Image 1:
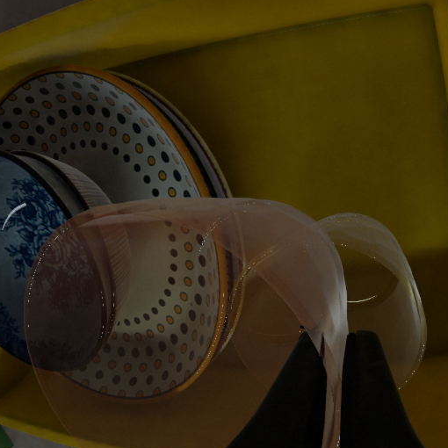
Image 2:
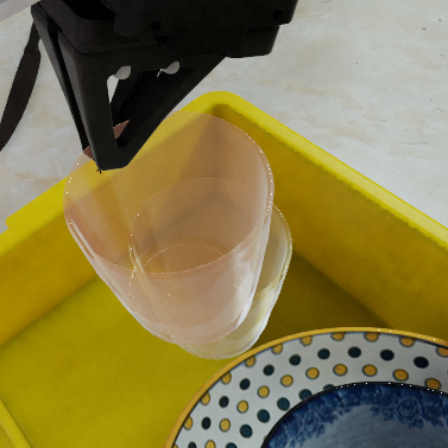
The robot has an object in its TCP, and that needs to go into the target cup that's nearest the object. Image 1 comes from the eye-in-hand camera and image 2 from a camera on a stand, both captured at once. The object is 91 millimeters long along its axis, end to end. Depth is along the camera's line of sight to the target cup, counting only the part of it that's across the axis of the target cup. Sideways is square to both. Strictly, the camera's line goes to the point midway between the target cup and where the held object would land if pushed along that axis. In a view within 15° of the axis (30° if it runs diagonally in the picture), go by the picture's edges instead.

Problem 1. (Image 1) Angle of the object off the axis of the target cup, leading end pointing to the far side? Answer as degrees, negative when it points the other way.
3.5
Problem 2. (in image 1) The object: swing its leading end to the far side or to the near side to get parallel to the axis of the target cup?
Near side
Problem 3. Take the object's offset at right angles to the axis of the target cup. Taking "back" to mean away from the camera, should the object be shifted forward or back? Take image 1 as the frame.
back
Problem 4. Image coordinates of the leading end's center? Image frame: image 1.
(267, 275)
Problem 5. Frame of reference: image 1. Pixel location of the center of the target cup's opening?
(323, 333)
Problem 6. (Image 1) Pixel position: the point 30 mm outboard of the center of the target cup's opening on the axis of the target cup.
(308, 372)
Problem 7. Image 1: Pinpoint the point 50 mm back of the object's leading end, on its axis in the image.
(220, 323)
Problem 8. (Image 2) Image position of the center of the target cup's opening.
(206, 238)
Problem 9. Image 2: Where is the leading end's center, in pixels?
(188, 288)
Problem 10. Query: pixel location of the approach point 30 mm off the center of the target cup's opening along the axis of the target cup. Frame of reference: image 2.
(204, 206)
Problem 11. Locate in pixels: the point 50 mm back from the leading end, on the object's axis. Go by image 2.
(175, 237)
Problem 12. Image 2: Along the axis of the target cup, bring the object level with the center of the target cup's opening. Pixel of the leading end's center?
(188, 290)
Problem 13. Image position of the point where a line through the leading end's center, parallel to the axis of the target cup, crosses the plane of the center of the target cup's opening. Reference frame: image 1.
(269, 273)
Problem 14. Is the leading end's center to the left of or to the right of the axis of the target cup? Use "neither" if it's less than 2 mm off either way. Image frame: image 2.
Left
